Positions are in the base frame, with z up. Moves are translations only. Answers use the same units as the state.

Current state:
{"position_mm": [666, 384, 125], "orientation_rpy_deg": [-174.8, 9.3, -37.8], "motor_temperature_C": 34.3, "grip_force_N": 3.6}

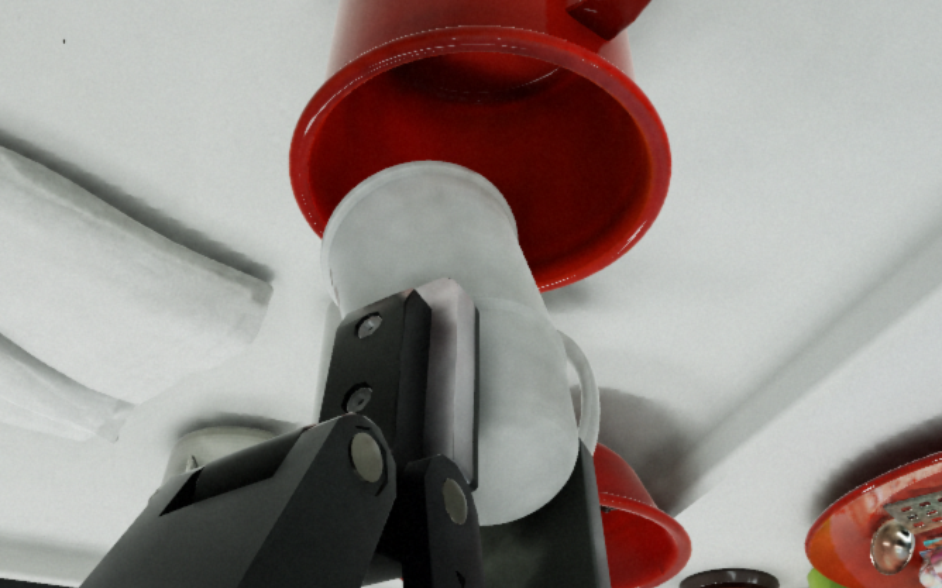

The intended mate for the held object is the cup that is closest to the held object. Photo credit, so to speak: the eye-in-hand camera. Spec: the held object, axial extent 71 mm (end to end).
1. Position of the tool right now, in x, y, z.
[666, 384, 125]
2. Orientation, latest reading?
[-174.8, 9.3, -37.8]
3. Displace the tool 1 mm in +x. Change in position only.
[1, 0, 0]
